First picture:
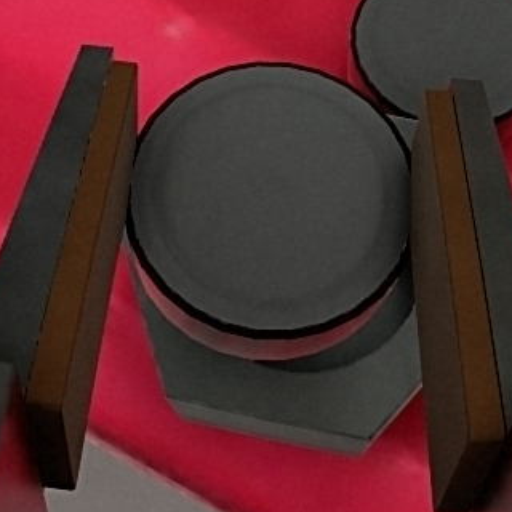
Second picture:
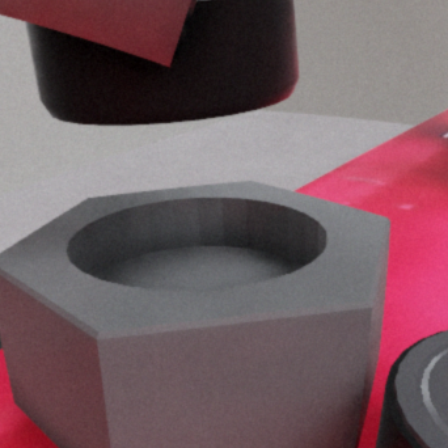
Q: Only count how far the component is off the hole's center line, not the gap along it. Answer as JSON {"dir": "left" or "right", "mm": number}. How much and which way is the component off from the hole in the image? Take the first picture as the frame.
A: {"dir": "left", "mm": 5.0}
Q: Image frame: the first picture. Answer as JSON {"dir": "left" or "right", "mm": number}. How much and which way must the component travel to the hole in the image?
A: {"dir": "right", "mm": 5.0}
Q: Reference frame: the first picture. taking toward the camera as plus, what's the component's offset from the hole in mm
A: +2.7 mm
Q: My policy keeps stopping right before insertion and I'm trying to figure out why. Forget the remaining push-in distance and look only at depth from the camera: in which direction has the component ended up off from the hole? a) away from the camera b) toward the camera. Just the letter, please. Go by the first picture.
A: b
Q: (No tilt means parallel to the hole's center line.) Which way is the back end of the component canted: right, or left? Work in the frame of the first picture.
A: It's canted right.
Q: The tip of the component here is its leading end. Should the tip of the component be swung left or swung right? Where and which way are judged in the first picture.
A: It should be swung right.
